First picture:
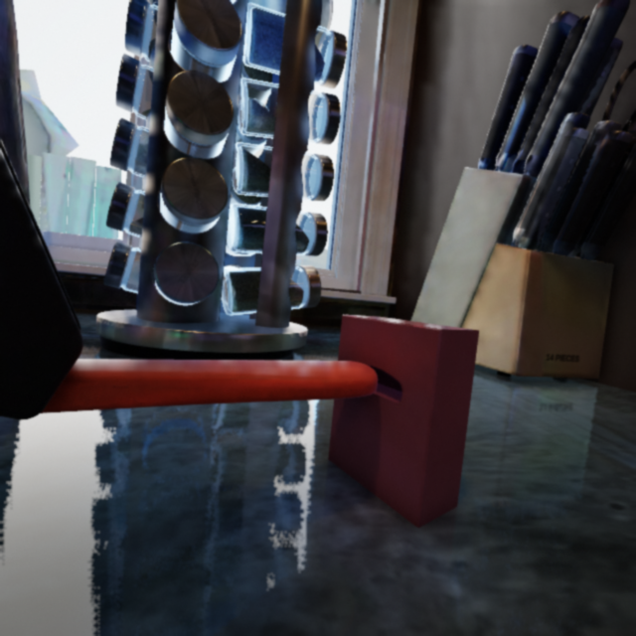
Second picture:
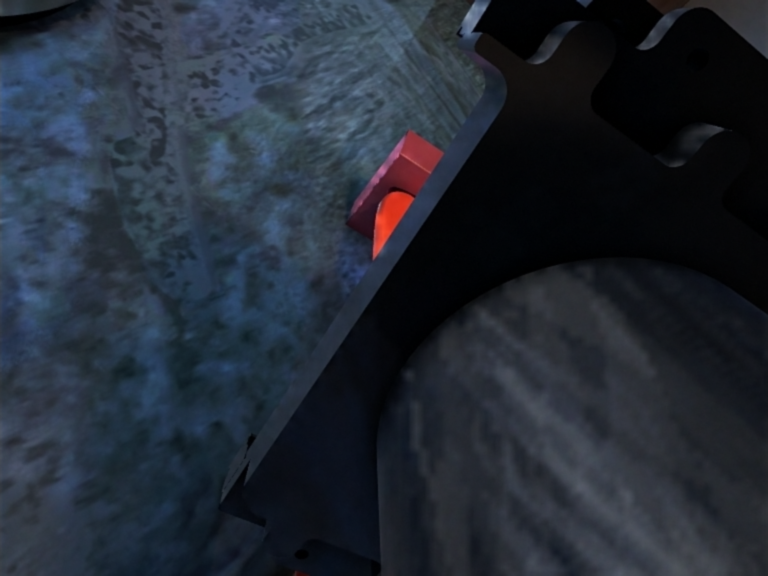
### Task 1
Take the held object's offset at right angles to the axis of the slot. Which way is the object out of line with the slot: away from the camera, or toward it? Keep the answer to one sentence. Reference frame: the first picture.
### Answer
It is out of line away from the camera.

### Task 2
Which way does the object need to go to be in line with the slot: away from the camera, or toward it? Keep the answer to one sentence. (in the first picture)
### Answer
It needs to go toward the camera.

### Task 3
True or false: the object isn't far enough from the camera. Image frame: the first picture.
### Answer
False

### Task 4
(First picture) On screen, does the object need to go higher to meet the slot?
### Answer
No

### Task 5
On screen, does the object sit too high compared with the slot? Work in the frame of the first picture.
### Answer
Yes

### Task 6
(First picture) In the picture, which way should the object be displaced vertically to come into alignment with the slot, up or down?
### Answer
Down

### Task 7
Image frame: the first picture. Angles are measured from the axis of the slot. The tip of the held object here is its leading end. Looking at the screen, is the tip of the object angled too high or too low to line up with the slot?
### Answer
Too low

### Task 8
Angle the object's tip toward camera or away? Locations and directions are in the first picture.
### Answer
toward
